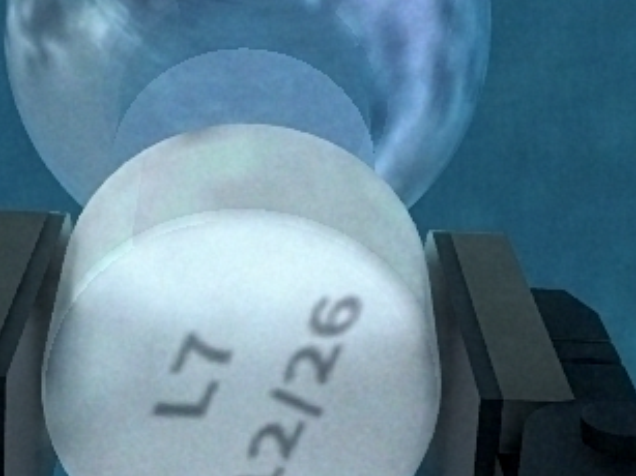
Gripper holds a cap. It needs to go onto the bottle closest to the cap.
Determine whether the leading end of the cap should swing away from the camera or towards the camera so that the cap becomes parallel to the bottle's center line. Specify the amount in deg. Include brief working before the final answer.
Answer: If it were straight, the cap would be seen about 29° from end-on
It's seen about 28° from end-on
Its rear end leans 29 - 28 = 1° towards the camera, so its leading end points away from the camera
Answer: Towards, 1°
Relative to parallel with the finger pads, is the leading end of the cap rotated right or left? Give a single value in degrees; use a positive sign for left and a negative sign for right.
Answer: 0
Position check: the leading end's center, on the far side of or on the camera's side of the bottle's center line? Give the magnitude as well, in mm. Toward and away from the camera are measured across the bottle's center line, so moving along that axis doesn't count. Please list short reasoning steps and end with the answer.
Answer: Leading end at [245, 291], bottle at [243, 172]
Gap along the axis ≈ 20.5 mm
Pushed straight on, it lands at [246, 190]
Its miss has a component of 17.7 px away from the camera
Scale that way ≈ 9.2 px/mm
Offset = 17.7 / 9.2 = 1.9 mm
Answer: Far side, 1.9 mm
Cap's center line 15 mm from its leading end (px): [243, 380]
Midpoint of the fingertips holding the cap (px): [242, 352]
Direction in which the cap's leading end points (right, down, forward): [-0.02, -0.32, 0.95]
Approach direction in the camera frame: [-0.02, -0.34, 0.94]
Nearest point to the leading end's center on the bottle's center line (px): [242, 272]
